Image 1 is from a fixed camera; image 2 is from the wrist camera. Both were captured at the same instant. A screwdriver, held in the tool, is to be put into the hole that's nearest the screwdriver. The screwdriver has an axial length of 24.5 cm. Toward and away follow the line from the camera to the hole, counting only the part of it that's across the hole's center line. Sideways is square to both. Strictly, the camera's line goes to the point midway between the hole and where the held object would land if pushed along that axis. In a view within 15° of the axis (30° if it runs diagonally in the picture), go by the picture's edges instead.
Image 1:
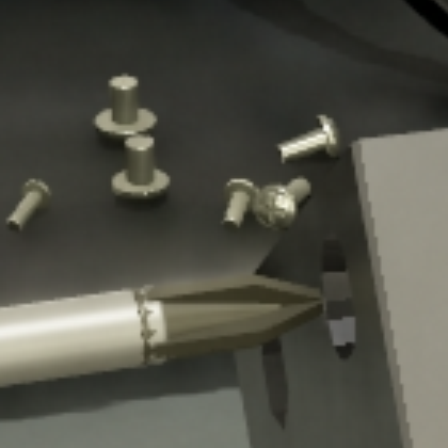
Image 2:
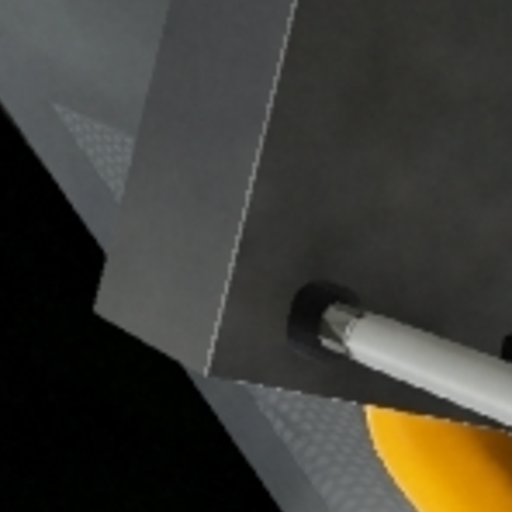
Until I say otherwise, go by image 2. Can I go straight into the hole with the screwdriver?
Yes. It's lined up and straight, so push it straight in.
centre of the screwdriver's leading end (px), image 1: (321, 301)
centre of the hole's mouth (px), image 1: (338, 297)
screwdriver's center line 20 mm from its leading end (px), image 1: (52, 340)
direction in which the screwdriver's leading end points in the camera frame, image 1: [0.96, -0.14, 0.24]
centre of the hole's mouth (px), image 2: (324, 321)
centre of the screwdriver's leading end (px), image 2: (327, 321)
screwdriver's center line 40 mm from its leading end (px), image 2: (468, 376)
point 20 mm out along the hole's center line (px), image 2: (386, 348)
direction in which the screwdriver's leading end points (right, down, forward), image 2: [-0.42, 0.06, 0.91]
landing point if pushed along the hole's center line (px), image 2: (323, 319)
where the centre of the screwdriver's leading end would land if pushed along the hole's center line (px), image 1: (339, 299)
